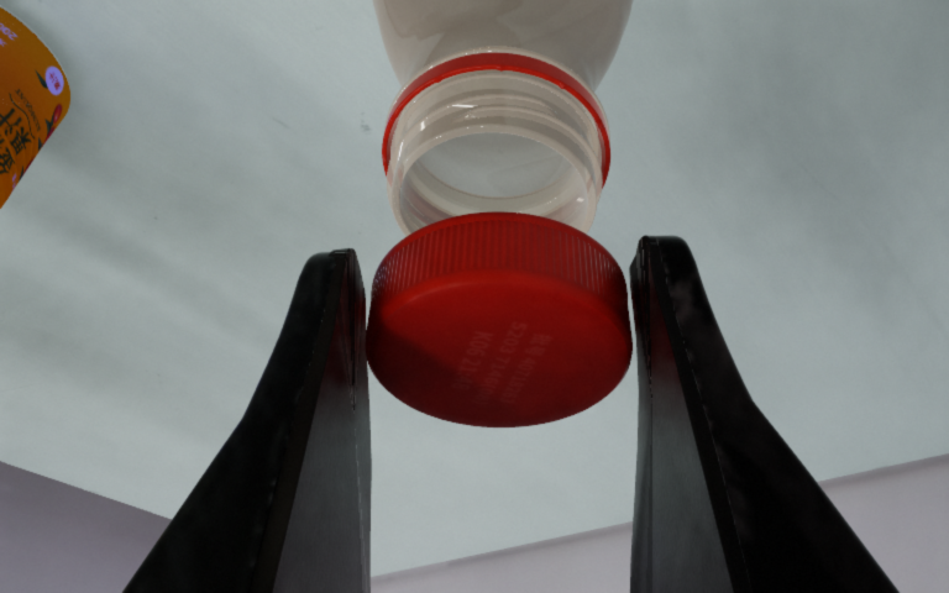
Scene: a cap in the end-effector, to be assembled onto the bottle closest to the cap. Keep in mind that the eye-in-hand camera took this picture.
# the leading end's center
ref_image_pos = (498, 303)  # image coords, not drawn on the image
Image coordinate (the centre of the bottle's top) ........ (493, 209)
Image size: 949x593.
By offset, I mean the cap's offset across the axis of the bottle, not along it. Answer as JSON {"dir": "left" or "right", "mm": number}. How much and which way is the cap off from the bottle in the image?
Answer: {"dir": "right", "mm": 1.6}
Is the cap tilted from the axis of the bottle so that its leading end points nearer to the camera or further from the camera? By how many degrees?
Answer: further, 1°
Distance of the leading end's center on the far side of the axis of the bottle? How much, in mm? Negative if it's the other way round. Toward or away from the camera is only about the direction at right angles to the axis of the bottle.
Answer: 5.6
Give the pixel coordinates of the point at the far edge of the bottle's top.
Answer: (490, 276)
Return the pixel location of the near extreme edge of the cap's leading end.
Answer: (503, 211)
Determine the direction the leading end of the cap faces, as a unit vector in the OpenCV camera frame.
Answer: [0.03, -0.77, 0.64]
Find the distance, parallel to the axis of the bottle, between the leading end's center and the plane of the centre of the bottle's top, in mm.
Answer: 15.5 mm
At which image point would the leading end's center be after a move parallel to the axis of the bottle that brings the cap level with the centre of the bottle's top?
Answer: (501, 233)
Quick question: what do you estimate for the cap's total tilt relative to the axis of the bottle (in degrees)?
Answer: 2°
